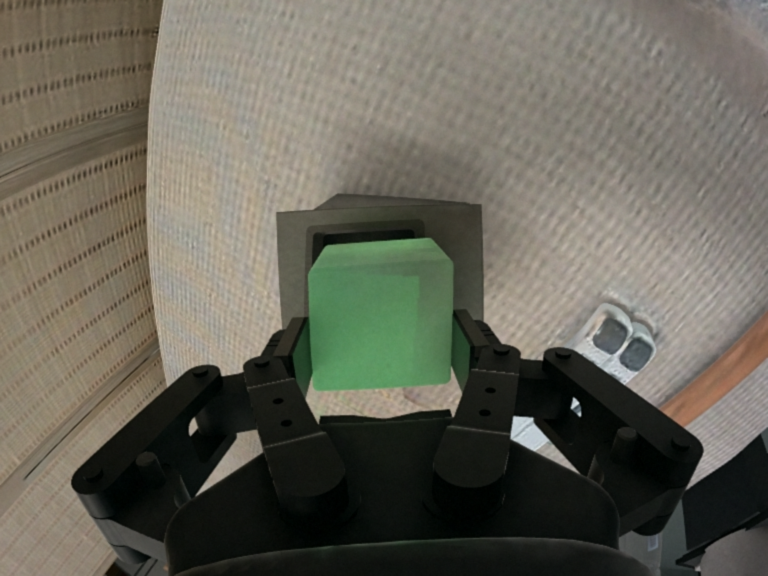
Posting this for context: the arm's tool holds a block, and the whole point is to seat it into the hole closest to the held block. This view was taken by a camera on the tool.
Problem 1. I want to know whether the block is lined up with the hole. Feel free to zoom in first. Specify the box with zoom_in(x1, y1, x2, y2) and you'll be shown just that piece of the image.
zoom_in(210, 170, 480, 440)
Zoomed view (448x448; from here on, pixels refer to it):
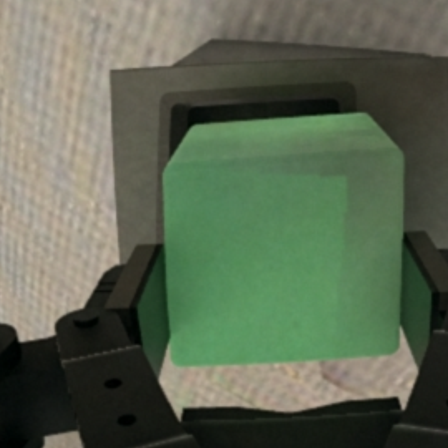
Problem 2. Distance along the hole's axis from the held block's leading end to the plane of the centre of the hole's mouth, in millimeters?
Unclear when looking along the axis: about 4 to 25 mm. A side view would settle it.
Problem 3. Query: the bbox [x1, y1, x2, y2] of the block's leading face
[177, 112, 371, 286]
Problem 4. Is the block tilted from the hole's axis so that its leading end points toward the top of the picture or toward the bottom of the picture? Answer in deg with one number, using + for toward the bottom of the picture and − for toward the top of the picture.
-11
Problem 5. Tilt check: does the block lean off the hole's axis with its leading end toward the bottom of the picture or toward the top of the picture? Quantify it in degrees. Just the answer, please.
Up, 11°
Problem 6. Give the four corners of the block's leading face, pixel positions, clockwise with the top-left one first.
(177, 122), (370, 112), (371, 276), (193, 286)
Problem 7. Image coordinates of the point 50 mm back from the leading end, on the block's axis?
(282, 268)
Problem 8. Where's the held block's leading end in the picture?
(277, 202)
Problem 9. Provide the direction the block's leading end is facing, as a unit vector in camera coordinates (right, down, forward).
[-0.04, -0.29, 0.96]
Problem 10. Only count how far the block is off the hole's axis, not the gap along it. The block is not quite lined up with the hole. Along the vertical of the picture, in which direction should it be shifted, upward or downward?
Upward
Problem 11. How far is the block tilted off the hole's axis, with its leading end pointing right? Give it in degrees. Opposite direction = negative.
-4
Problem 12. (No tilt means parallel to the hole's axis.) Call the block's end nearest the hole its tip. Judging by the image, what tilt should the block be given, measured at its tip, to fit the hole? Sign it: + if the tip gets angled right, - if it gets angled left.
4°
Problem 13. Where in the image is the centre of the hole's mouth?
(253, 182)
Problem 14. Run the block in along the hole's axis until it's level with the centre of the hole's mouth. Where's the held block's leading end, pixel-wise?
(278, 200)
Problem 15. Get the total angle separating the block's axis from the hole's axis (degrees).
12°
